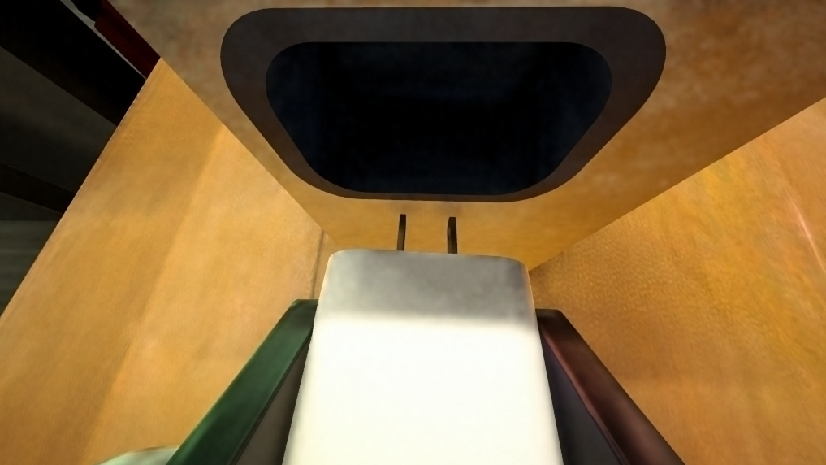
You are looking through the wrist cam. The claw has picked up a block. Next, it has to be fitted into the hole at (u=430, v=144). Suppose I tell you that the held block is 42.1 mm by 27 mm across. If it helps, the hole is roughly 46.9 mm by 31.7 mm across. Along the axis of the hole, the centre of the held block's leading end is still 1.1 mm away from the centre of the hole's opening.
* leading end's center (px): [427, 218]
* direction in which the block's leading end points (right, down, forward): [0.05, -0.87, 0.49]
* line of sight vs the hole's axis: 49 deg
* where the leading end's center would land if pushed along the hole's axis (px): [427, 214]
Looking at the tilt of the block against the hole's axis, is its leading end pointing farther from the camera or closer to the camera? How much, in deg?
farther, 8 deg
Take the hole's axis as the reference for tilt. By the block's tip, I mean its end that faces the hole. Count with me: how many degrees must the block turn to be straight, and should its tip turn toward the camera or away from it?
8 degrees, toward the camera.
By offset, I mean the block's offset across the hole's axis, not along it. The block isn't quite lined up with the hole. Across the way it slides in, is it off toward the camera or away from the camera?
away
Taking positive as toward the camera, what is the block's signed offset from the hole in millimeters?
-26.6 mm
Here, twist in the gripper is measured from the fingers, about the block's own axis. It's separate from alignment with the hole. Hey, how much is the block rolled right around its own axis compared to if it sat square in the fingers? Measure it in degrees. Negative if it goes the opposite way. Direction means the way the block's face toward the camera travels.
1
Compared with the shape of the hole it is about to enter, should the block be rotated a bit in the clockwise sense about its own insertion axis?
No
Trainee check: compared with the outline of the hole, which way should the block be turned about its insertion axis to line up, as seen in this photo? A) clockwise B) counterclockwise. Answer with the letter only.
B
